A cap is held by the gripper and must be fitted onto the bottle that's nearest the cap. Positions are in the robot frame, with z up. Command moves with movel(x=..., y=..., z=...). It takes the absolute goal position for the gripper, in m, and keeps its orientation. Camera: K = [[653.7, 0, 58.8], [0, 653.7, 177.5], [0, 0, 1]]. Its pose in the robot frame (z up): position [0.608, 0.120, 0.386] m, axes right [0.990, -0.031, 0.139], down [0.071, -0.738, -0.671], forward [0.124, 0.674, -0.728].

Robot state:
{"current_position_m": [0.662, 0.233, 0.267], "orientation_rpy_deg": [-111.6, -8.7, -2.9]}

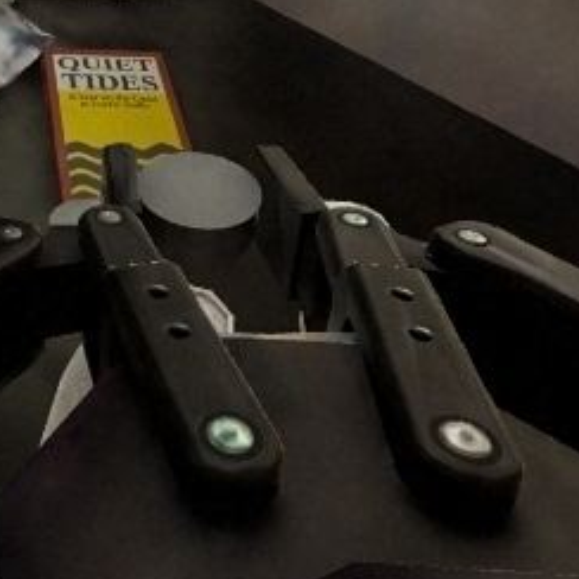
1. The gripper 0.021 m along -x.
movel(x=0.641, y=0.233, z=0.267)
